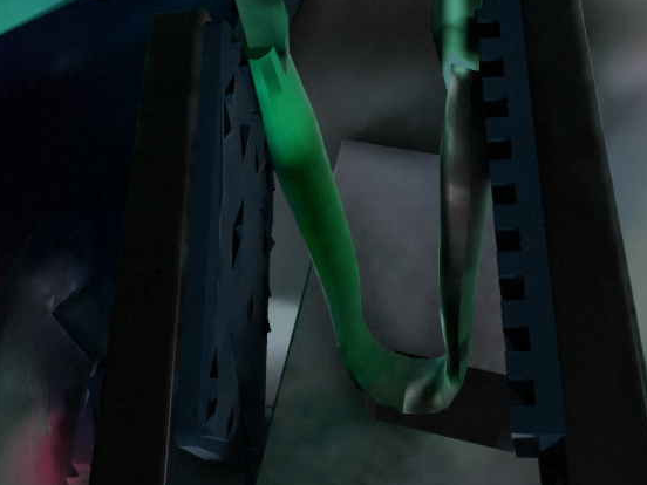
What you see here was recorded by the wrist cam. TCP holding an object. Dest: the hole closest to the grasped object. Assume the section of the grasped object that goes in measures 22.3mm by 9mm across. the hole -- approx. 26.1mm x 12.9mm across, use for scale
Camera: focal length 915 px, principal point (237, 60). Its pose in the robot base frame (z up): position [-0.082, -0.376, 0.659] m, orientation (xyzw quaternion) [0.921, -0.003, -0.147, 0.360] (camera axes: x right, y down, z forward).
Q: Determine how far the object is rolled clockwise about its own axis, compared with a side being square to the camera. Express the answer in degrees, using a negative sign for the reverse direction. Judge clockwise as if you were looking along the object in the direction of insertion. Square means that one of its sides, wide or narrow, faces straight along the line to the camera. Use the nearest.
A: 17
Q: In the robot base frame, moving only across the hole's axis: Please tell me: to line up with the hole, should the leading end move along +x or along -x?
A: +x
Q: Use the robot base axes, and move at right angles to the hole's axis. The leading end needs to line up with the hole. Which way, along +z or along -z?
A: -z
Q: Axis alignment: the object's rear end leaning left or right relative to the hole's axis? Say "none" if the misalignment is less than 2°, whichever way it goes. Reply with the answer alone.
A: Left
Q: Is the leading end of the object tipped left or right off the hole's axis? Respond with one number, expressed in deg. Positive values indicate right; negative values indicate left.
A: 8
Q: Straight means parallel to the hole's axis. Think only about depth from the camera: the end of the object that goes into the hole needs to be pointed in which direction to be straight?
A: Toward the camera
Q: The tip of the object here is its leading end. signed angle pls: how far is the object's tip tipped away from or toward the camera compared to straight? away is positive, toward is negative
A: +3°
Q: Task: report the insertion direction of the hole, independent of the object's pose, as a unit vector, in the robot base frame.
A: [-0.06, -1.00, 0.00]
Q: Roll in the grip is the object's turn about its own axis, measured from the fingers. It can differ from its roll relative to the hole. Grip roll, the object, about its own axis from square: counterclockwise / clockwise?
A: Clockwise
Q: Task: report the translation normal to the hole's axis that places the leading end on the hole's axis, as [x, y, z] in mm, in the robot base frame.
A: [5.6, -0.4, -0.9]
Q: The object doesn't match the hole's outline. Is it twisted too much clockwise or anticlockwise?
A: clockwise
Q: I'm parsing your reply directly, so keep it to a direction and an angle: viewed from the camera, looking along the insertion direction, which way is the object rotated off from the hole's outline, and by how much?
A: clockwise 2°
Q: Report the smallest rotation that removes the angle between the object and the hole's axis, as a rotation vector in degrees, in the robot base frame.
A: [-2, 0, -8]
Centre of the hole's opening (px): (444, 397)
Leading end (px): (410, 389)
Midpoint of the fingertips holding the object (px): (367, 52)
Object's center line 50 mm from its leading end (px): (383, 197)
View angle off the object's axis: 27°
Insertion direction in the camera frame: [0.05, 0.73, 0.68]
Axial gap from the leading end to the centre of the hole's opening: 1.9 mm
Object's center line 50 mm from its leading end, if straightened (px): (441, 191)
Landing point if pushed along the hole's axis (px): (409, 395)
